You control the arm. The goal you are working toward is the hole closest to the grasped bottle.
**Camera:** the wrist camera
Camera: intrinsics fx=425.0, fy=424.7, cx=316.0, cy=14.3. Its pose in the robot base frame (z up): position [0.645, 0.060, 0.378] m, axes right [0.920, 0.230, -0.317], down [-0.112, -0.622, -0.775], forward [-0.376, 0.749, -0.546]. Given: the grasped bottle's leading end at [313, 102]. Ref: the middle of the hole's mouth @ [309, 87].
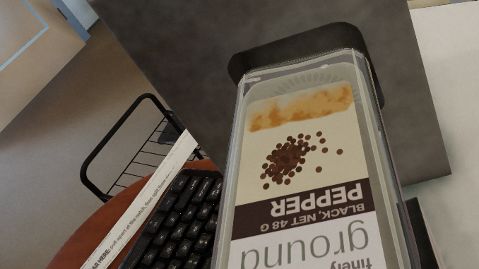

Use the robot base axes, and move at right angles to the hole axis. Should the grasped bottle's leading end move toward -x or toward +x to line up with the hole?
-x
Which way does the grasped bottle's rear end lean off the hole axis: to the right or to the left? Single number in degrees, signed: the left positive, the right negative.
0
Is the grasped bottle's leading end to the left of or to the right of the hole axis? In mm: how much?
right, 1 mm
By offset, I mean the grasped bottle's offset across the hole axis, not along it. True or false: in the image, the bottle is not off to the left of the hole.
True
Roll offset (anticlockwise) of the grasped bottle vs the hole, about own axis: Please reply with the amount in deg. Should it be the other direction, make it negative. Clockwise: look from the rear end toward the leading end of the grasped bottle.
-5
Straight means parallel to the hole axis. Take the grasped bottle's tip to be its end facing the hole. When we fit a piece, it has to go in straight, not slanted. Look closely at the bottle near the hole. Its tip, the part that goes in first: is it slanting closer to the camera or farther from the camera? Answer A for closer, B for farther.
B
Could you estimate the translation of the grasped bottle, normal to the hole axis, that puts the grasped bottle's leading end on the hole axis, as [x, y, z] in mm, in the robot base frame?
[-0.8, -0.2, 0.4]
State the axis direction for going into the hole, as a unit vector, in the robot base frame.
[-0.31, 0.95, 0.00]
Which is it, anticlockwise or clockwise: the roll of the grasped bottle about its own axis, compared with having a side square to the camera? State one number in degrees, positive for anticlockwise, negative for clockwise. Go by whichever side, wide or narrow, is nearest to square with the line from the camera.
11
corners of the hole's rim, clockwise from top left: [218, 58], [355, 15], [389, 111], [272, 145]
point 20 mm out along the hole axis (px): [313, 130]
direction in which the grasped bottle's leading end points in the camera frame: [-0.06, -0.51, 0.86]
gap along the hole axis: 8 mm
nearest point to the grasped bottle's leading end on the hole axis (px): [311, 102]
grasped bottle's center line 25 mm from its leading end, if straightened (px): [318, 164]
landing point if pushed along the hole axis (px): [312, 87]
